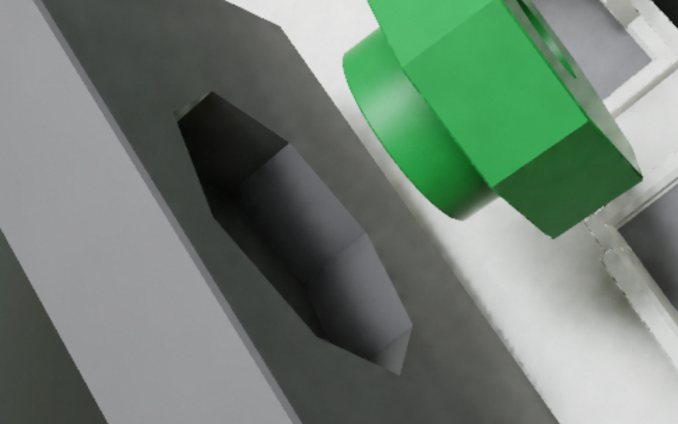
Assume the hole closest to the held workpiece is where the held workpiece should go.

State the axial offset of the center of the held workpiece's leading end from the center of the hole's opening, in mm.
20

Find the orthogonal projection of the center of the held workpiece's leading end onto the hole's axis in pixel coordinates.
[408, 138]

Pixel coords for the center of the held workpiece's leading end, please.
[405, 135]

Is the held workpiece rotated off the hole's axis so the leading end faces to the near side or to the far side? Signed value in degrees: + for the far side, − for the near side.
2

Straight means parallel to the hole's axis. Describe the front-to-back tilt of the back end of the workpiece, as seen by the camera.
Leaning toward the camera

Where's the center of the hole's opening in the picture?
[301, 226]

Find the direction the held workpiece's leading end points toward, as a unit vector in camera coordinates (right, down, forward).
[-0.78, 0.57, 0.25]

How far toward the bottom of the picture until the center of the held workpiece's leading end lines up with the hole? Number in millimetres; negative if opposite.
0

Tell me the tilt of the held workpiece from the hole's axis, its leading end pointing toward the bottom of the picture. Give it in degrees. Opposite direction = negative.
-4

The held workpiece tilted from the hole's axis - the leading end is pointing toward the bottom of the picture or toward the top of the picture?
up

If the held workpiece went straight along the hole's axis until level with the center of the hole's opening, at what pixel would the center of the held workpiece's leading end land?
[298, 223]
